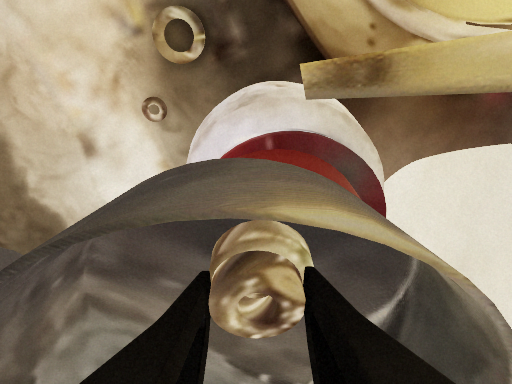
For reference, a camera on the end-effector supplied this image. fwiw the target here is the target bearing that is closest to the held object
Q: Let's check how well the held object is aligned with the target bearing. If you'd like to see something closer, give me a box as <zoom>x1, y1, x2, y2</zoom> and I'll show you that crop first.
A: <zoom>160, 180, 350, 370</zoom>
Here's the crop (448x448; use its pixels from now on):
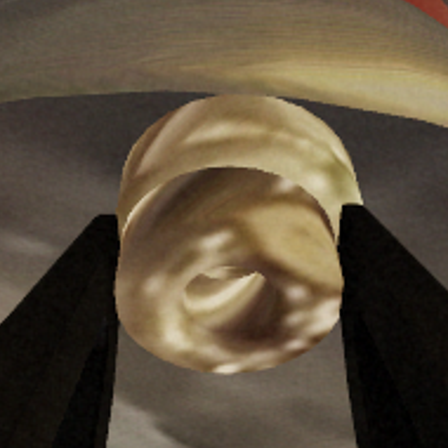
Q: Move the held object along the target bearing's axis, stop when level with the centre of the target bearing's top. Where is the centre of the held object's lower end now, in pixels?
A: (228, 245)
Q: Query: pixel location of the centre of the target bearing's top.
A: (240, 234)
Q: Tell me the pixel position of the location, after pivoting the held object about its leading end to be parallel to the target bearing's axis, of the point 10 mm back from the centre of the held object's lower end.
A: (229, 298)
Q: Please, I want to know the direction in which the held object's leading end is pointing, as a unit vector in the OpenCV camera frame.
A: [-0.01, -0.49, 0.87]
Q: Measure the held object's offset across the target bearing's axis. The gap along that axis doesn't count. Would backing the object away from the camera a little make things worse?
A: Yes
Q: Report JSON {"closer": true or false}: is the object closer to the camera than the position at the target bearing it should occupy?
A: {"closer": false}
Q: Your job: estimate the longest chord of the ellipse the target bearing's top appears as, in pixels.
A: 251 px
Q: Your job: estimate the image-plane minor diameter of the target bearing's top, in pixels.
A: 191 px
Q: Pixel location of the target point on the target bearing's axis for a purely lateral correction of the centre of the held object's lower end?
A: (240, 237)
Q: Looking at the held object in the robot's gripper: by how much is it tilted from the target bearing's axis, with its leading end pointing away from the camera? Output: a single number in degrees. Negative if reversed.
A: -2
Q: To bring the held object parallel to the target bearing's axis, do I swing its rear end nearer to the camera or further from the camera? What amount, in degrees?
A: nearer, 2 degrees
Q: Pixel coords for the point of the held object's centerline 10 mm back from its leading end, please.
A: (229, 300)
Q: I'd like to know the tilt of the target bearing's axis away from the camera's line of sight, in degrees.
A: 43 degrees
